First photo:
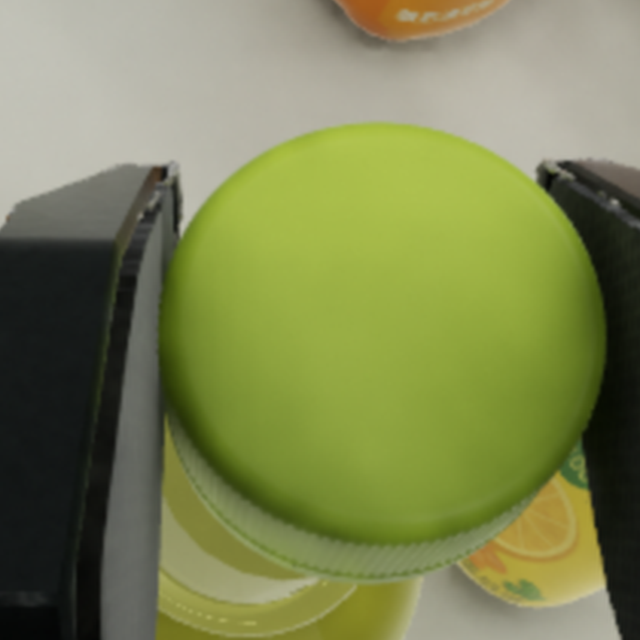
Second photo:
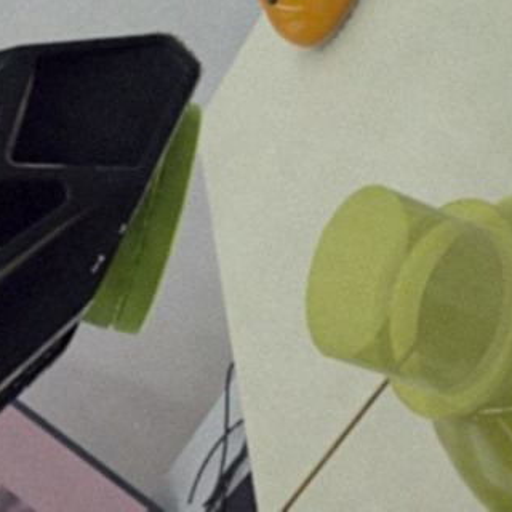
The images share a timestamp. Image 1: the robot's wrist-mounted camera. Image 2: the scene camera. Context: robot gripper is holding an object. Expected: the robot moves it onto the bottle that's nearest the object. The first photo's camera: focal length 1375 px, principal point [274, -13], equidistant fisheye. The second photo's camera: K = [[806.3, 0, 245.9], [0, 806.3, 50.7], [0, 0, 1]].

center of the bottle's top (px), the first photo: [283, 454]
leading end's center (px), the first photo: [364, 392]
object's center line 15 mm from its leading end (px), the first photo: [382, 332]
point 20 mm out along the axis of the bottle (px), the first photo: [344, 397]
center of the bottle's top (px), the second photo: [352, 268]
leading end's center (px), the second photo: [170, 216]
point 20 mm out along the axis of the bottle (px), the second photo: [224, 221]
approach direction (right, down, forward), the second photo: [0.87, 0.38, 0.31]
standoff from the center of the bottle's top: 27.1 mm
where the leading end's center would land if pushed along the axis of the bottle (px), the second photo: [348, 280]
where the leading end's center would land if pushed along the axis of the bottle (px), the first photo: [277, 470]
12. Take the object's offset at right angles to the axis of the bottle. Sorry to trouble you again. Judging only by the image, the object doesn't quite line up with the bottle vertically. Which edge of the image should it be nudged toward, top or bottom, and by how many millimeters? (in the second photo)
Top, 1.7 mm
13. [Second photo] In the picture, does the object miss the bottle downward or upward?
It misses downward in the picture.
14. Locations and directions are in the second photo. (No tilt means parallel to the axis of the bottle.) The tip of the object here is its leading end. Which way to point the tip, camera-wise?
Away from the camera.
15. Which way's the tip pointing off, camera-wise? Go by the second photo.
Toward the camera.
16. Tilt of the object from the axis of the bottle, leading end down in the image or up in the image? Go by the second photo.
up
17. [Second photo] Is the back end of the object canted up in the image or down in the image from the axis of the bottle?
down
